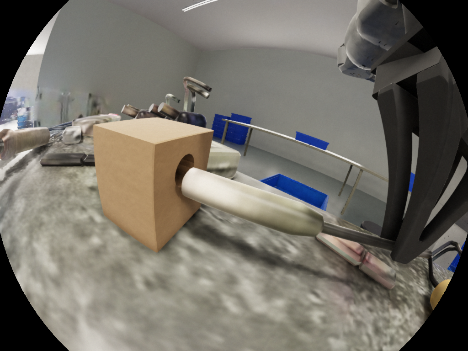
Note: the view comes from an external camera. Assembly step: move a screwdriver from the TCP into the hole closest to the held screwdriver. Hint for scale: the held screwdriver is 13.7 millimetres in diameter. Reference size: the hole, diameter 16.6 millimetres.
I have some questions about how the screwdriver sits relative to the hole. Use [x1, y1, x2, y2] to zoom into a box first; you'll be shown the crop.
[160, 110, 300, 250]
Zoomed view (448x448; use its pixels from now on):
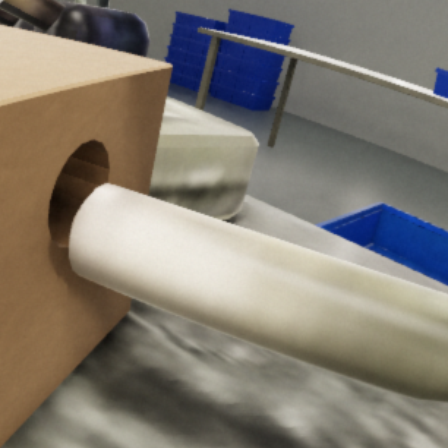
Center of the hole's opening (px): (80, 194)
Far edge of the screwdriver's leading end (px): (104, 231)
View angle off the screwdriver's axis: 61°
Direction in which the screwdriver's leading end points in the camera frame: [-0.92, -0.30, 0.24]
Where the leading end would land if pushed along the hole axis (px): (68, 219)
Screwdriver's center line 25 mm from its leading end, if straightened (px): (248, 286)
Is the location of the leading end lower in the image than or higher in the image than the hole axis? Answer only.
Lower
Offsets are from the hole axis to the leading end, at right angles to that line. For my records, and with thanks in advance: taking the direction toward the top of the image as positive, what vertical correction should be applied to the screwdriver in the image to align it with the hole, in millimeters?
+4 mm
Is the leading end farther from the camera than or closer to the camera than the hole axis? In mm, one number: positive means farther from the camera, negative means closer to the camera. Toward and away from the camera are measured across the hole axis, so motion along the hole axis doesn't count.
-1
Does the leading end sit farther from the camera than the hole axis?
No
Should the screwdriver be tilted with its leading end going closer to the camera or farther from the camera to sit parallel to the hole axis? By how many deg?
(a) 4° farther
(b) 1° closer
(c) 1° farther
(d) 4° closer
d
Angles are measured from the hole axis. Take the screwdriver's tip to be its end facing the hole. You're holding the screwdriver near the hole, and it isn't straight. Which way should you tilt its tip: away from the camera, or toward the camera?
toward
